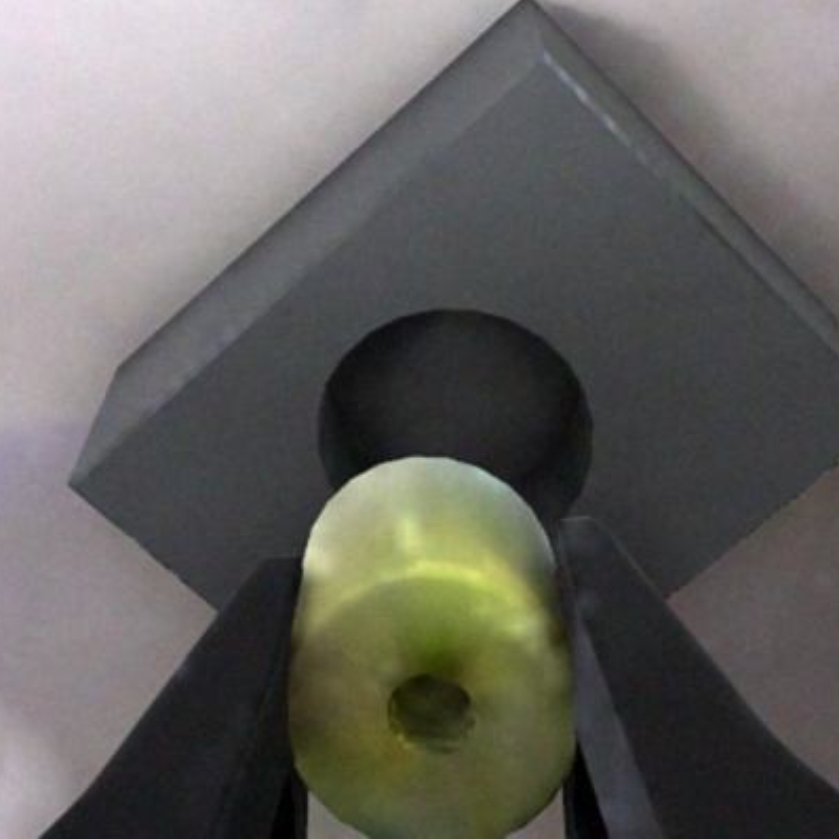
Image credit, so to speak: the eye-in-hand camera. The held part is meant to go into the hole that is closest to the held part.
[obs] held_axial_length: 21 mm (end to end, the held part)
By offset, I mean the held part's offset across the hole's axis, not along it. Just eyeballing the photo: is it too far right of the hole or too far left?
It's too far left.

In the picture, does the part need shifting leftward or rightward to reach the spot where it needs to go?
It needs shifting rightward.

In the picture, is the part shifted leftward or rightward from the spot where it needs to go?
It's shifted leftward.

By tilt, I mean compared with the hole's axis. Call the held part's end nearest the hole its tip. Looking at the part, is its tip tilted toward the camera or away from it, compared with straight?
away

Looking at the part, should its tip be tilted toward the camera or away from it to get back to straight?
toward

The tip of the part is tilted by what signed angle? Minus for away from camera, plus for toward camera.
-12°
